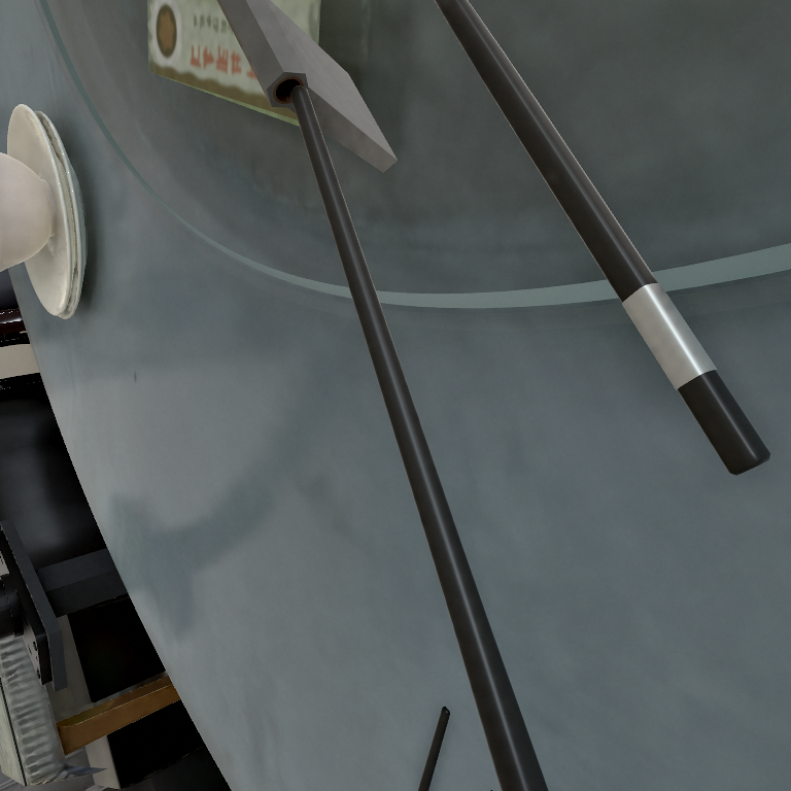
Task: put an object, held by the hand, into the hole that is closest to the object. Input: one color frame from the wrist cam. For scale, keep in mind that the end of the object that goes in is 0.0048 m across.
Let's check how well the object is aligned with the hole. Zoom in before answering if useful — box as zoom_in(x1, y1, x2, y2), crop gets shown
zoom_in(240, 50, 390, 200)
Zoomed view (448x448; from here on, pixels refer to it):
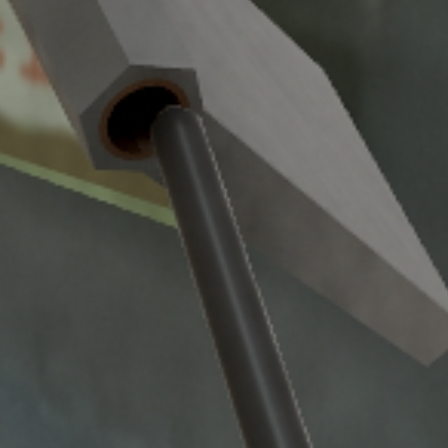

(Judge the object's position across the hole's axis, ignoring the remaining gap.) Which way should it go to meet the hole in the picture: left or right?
Left

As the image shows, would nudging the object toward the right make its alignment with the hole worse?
Yes

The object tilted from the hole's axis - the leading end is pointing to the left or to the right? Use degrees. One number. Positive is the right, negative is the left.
8
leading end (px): [172, 120]
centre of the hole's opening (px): [144, 120]
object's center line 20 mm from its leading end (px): [236, 317]
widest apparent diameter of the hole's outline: 80 px
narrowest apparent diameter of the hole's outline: 60 px
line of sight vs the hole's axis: 47°
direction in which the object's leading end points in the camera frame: [-0.29, -0.91, 0.30]
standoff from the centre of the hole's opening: 1.1 mm
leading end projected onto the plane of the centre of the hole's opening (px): [167, 111]
